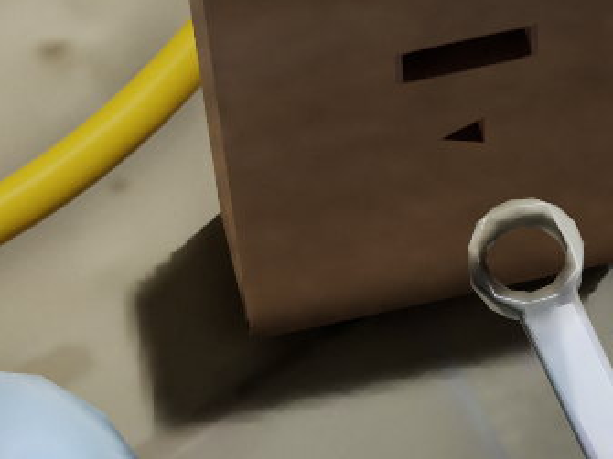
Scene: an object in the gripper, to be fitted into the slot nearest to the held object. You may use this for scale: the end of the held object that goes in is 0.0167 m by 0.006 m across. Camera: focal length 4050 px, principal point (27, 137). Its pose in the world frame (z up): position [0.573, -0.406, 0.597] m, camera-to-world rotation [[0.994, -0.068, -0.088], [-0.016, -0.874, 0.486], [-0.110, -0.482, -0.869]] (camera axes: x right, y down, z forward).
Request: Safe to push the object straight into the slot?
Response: Not yet. Swing the object's back end 9.5° left and 9.0° to the near side, pivoting on its leading end. Turn it 2.7° clockwise, as seen from its back end. Shift the object 1.0 mm right. Then push it straight in.
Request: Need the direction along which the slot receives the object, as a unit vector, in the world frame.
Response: [-0.17, 0.99, 0.00]
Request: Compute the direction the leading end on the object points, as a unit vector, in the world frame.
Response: [-0.34, 0.93, 0.13]
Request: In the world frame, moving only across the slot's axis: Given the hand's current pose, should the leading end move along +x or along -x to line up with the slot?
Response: +x
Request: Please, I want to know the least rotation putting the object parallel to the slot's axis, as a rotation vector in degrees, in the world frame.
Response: [-8, -1, -11]
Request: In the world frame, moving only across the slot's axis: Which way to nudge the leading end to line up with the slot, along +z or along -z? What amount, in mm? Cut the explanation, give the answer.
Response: 0.1 mm +z
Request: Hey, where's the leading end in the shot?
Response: (502, 209)
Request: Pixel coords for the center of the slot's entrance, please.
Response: (466, 55)
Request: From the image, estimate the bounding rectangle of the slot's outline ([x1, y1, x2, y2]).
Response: [401, 25, 531, 83]
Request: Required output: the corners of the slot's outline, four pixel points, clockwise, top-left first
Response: (401, 54), (531, 25), (531, 55), (402, 83)
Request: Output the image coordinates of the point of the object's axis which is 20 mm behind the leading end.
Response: (560, 330)
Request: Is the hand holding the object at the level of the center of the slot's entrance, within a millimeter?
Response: no
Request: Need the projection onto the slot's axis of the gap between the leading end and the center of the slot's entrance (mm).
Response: 26.1
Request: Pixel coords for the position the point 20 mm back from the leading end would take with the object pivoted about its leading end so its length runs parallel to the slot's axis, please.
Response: (536, 331)
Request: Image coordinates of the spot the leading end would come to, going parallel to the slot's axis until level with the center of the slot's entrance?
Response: (459, 56)
